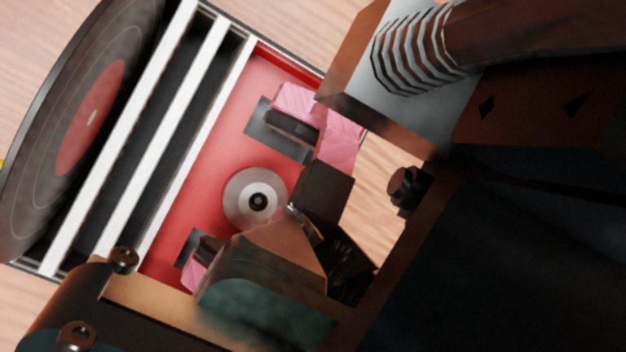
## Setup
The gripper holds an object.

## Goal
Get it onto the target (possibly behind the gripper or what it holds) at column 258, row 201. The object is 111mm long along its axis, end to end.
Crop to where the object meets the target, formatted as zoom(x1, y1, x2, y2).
zoom(100, 62, 390, 352)
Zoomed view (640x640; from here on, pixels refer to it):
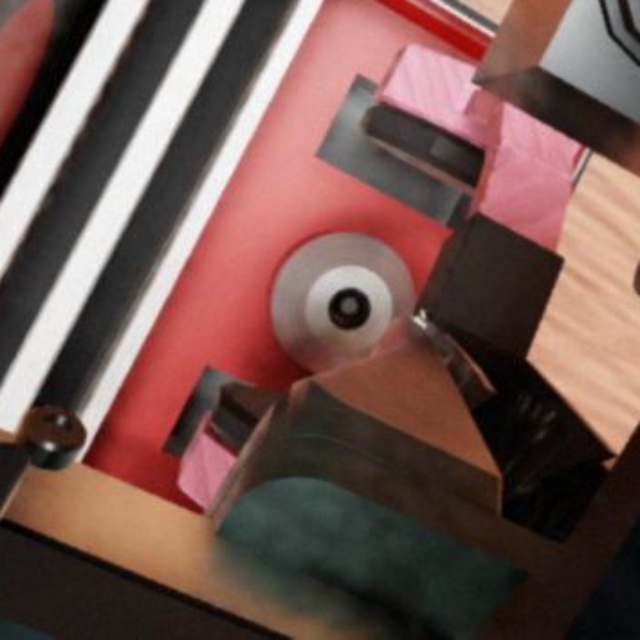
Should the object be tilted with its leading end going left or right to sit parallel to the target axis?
Left
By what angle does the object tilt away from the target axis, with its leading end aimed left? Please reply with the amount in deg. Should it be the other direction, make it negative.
-6
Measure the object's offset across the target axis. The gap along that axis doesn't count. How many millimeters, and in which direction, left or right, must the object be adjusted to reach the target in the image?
3.2 mm, left
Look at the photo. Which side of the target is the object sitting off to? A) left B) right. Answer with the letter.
B
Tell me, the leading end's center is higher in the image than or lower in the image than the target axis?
Higher
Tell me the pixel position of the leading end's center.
(368, 289)
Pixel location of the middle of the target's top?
(349, 308)
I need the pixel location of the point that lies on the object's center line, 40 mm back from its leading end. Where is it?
(388, 315)
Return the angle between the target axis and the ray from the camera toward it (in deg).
14°
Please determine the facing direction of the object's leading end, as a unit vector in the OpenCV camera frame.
[-0.20, -0.10, 0.97]
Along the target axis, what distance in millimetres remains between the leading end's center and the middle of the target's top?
Can't tell exactly when looking along the axis: roughly 1 to 30 mm. A side view would help.
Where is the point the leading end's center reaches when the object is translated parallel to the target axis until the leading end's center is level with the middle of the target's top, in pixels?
(361, 285)
